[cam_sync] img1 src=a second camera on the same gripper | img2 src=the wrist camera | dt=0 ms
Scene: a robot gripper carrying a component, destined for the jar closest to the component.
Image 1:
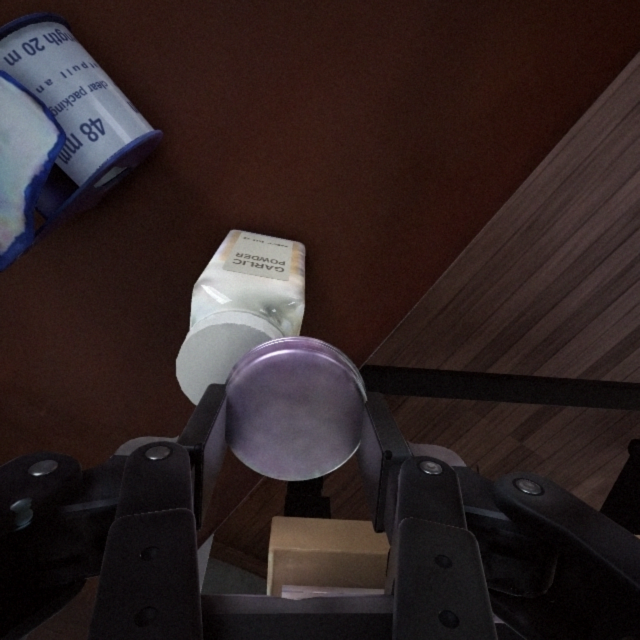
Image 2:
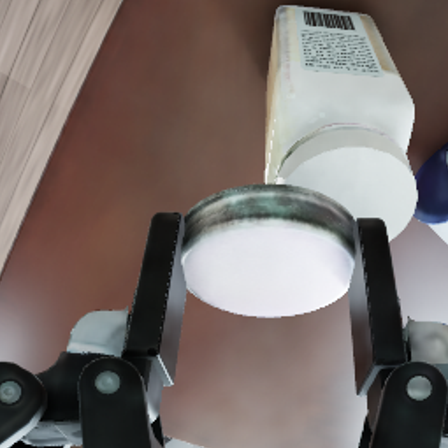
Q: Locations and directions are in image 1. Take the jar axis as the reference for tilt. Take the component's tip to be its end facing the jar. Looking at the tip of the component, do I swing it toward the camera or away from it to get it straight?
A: Toward
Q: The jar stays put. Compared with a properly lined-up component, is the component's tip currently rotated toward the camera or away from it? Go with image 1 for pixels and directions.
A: The tip is rotated 11° away from the camera.
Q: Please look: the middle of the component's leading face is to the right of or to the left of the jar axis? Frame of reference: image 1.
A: Right
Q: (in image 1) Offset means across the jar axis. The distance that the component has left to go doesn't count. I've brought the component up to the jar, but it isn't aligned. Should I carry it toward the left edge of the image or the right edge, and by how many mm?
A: The left edge, 21 mm
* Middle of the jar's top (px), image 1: (233, 374)
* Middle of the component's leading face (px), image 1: (295, 402)
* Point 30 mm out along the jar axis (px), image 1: (216, 434)
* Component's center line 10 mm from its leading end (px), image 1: (295, 418)
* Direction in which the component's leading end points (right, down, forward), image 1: [-0.05, -0.26, 0.96]
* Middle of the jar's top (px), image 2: (347, 206)
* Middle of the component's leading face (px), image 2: (268, 241)
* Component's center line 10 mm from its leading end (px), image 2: (267, 274)
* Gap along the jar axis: 14 mm
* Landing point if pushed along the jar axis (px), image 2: (269, 207)
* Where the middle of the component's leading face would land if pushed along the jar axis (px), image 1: (296, 378)
